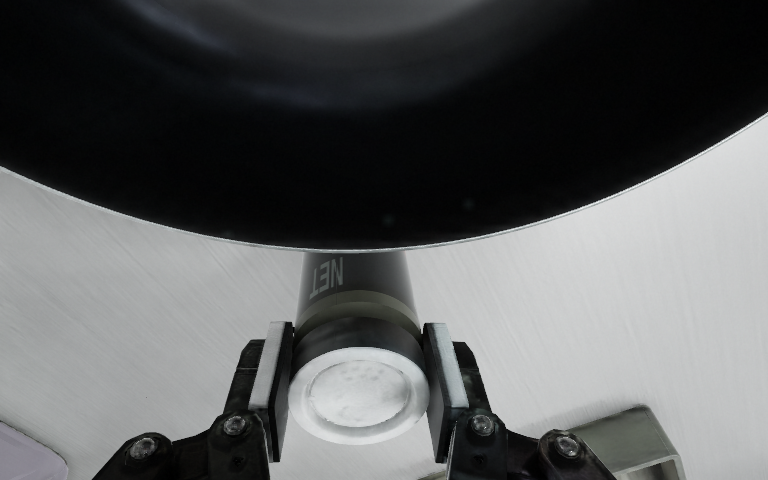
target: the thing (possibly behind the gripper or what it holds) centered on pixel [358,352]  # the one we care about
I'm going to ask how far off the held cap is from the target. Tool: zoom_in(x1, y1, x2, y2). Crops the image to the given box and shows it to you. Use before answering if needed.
zoom_in(220, 180, 460, 420)
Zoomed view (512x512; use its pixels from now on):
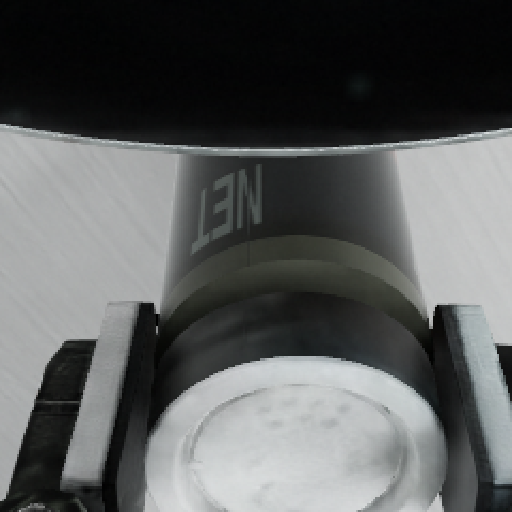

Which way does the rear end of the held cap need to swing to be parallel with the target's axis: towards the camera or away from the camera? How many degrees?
away, 0.8 degrees

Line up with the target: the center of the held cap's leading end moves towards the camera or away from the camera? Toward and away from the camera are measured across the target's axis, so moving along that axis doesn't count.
towards

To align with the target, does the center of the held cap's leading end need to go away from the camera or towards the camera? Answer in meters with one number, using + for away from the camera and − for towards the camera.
-0.0028
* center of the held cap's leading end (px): [294, 399]
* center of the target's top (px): [295, 367]
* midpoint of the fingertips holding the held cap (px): [295, 339]
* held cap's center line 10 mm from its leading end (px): [296, 454]
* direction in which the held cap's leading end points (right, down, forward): [-0.06, -0.54, 0.84]
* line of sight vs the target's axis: 46.0 degrees
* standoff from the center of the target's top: 0.0036 m
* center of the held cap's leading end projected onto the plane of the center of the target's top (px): [294, 380]
